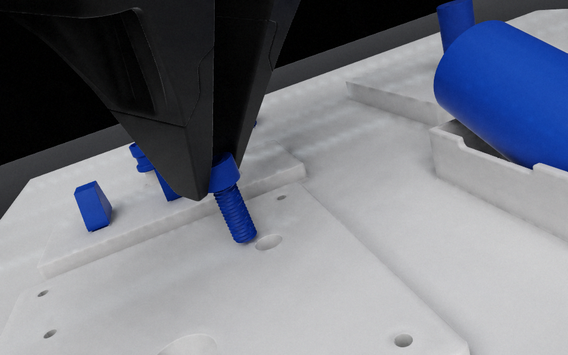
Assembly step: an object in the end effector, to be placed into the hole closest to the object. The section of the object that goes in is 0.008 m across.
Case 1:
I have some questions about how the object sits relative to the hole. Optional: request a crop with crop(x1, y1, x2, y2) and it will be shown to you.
crop(220, 140, 350, 270)
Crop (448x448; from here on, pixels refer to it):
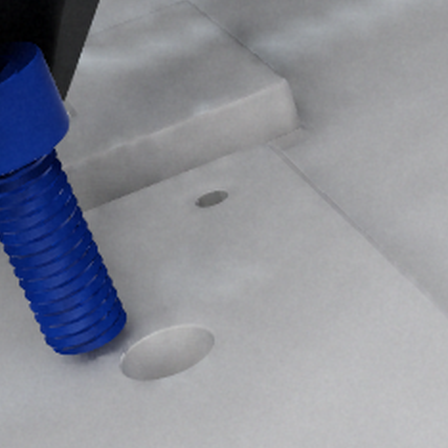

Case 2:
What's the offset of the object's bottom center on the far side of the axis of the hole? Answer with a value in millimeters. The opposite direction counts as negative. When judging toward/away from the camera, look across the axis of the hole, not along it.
6

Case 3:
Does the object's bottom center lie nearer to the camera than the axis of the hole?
no

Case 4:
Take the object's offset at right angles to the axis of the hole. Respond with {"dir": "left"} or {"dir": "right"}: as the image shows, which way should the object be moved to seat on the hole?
{"dir": "right"}

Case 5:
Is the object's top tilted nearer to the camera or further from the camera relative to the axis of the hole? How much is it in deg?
nearer, 1°

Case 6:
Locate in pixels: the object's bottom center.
(87, 331)

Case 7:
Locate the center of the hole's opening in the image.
(166, 351)

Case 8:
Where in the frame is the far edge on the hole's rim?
(158, 330)

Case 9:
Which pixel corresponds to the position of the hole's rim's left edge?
(121, 368)

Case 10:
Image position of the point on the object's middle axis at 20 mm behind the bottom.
(7, 151)

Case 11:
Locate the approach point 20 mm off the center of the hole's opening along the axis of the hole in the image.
(99, 160)

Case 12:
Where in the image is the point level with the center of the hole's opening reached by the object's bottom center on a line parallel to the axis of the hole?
(92, 345)

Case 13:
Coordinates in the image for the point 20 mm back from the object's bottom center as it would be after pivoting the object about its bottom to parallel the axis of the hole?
(18, 146)
